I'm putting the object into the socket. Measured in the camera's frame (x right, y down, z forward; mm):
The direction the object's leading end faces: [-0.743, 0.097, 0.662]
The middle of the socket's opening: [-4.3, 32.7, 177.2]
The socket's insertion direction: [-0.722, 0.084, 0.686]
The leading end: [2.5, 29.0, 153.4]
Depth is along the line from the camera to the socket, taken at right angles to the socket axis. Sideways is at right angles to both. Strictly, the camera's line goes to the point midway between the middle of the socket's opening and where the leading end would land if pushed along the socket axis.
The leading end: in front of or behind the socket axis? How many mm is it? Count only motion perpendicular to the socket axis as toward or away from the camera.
12.7 mm in front

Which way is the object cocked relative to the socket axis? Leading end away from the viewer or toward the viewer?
Toward

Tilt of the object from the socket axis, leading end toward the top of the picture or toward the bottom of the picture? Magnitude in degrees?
1° down
